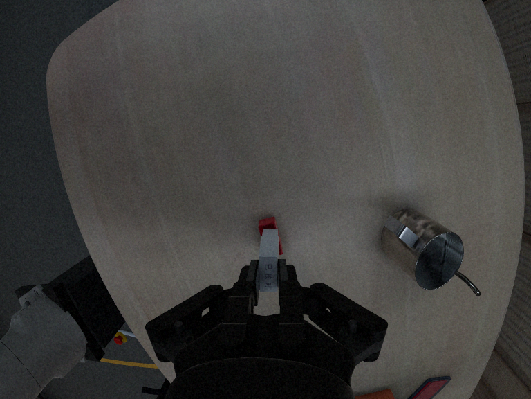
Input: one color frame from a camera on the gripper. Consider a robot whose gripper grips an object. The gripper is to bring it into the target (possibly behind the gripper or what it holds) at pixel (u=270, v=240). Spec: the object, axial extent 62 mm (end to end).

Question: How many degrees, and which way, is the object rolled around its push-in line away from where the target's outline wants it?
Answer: 13° clockwise.

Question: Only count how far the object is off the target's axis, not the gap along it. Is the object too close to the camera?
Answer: No.

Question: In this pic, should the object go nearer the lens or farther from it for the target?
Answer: Nearer

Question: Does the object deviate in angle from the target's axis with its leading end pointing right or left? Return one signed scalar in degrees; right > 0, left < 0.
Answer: 0
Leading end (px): (270, 244)
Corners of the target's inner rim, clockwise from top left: (258, 226), (273, 223), (281, 253), (267, 256)
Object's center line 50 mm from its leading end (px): (269, 268)
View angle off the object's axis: 23°
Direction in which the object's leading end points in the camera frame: [0.05, -0.22, 0.98]

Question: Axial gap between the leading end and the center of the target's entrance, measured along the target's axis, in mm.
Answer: Unclear from this far: roughly 0 to 20 mm. A closer look would help.
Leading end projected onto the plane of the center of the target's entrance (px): (270, 243)
